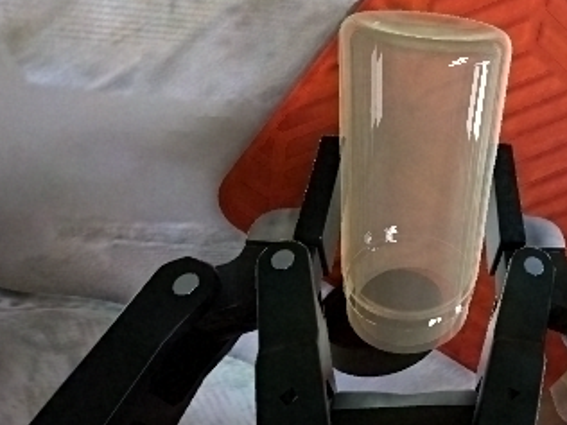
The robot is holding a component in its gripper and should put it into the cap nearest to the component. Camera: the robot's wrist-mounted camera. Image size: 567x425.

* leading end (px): [409, 302]
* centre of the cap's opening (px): [381, 304]
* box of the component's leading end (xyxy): [347, 262, 467, 353]
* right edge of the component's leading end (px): [466, 297]
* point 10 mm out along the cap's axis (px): [379, 282]
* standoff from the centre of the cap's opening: 7 mm
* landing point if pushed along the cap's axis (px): [410, 318]
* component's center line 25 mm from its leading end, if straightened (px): [405, 243]
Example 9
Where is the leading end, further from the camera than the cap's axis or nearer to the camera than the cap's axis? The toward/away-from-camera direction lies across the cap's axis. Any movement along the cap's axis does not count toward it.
nearer
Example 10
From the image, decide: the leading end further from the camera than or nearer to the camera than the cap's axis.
nearer
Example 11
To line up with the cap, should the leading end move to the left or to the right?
left
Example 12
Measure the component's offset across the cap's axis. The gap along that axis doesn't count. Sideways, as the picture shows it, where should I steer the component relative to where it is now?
Further left
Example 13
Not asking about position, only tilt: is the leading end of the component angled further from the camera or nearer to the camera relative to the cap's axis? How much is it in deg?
further, 9°
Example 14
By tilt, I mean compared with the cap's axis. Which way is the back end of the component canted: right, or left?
It's canted right.
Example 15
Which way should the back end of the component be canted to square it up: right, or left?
It should be canted left.
